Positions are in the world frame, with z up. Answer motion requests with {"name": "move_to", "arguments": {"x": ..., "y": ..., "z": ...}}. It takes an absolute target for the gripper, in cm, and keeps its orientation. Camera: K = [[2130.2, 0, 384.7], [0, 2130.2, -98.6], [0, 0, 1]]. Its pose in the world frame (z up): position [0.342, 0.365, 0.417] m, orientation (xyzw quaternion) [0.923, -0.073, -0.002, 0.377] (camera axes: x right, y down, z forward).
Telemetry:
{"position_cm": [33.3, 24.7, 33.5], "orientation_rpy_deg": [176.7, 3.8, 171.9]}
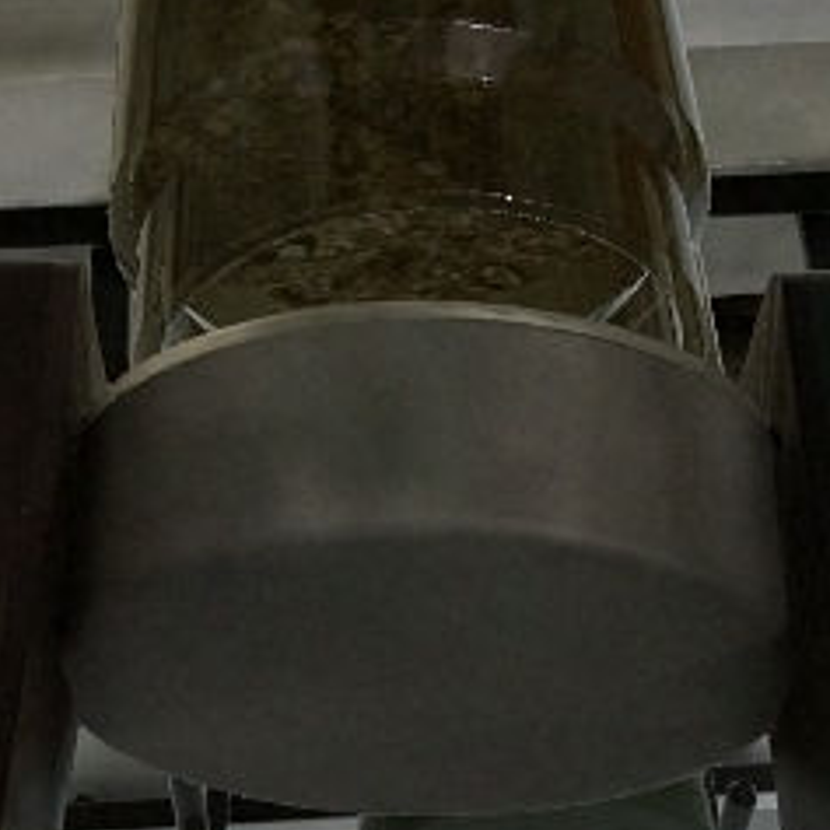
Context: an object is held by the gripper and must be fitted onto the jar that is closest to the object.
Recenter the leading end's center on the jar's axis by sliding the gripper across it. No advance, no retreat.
{"name": "move_to", "arguments": {"x": 33.3, "y": 24.3, "z": 33.5}}
